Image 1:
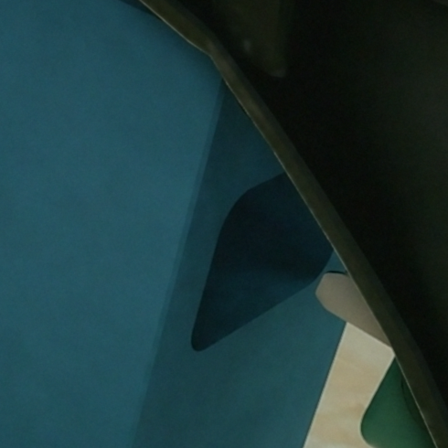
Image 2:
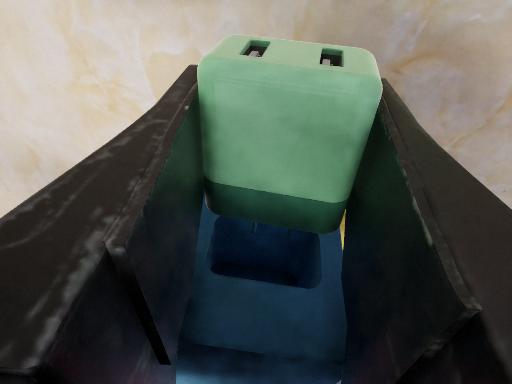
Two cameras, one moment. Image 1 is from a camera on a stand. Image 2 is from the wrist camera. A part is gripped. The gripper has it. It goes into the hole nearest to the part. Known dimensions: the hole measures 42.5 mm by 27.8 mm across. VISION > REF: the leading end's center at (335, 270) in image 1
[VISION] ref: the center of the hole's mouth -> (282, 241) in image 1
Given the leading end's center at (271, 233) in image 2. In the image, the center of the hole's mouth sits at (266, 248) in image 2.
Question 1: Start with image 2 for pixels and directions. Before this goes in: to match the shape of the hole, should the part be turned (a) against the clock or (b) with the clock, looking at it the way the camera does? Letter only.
a

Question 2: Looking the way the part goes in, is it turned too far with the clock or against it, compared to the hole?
With it

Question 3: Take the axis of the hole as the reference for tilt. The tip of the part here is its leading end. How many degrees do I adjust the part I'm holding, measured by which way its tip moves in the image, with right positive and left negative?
-7°

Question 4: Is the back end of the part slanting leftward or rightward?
It slants leftward.

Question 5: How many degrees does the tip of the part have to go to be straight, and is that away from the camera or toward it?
5°, away from the camera

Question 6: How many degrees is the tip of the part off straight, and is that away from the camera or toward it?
5°, toward the camera
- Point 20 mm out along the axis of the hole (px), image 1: (394, 301)
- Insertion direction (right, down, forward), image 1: [-0.78, -0.45, 0.43]
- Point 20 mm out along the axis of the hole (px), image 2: (276, 215)
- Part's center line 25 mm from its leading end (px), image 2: (277, 177)
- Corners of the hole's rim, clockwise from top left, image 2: (217, 211), (319, 228), (322, 291), (203, 272)
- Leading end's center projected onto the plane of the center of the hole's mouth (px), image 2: (266, 248)
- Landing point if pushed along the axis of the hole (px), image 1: (282, 241)
